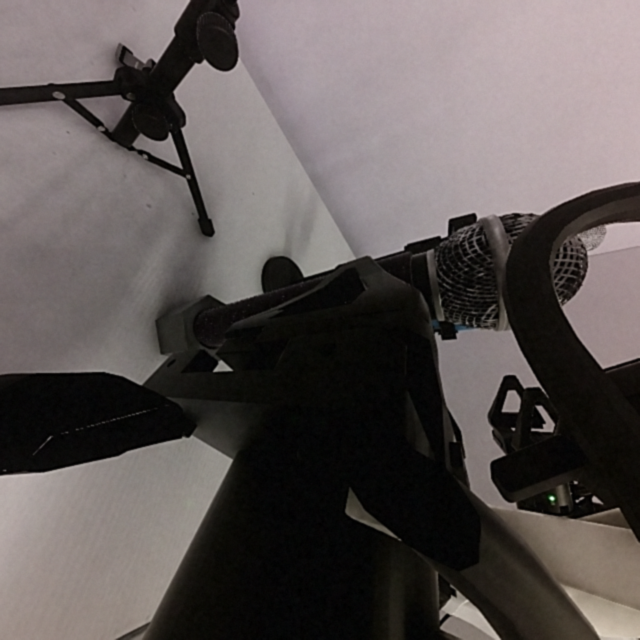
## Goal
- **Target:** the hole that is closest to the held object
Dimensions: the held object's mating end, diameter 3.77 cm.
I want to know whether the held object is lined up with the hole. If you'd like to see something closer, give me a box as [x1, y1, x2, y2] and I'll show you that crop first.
[160, 260, 260, 360]
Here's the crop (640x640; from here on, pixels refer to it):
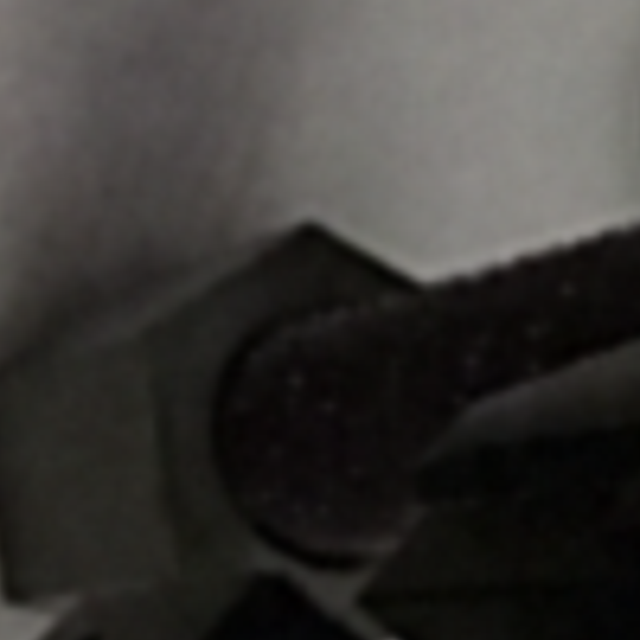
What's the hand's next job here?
Shift the held object 3 mm away from the camera. Then push it straight in.
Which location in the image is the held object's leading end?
(340, 435)
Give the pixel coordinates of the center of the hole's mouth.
(349, 434)
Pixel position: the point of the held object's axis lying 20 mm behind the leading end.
(424, 419)
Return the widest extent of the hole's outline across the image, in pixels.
278 px
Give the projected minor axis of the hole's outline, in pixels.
251 px
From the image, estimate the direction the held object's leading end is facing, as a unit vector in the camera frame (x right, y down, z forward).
[-0.85, 0.13, 0.51]
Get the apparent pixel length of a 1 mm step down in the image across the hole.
6.6
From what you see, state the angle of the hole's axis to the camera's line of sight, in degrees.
35 deg
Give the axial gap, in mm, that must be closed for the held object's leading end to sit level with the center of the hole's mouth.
3 mm
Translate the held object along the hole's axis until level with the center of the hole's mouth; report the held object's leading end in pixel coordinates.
(329, 437)
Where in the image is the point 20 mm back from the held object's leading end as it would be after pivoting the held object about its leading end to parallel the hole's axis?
(426, 417)
